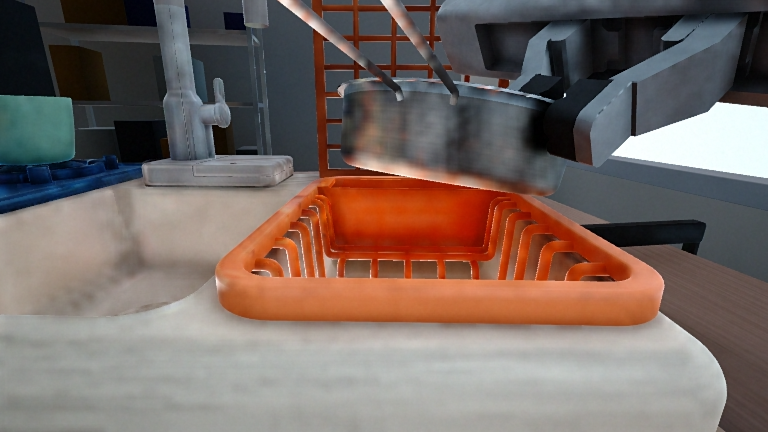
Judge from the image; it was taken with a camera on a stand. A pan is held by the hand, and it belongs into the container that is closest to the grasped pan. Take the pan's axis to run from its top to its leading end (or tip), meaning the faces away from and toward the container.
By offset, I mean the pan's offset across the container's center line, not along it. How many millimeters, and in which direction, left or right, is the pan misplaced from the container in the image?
11.1 mm, right
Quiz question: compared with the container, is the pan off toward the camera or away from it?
Toward it
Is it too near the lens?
Yes
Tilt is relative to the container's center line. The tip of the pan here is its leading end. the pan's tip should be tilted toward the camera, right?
no
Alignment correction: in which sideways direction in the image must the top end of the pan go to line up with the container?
Left
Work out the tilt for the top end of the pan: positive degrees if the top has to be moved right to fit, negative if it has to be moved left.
-7°
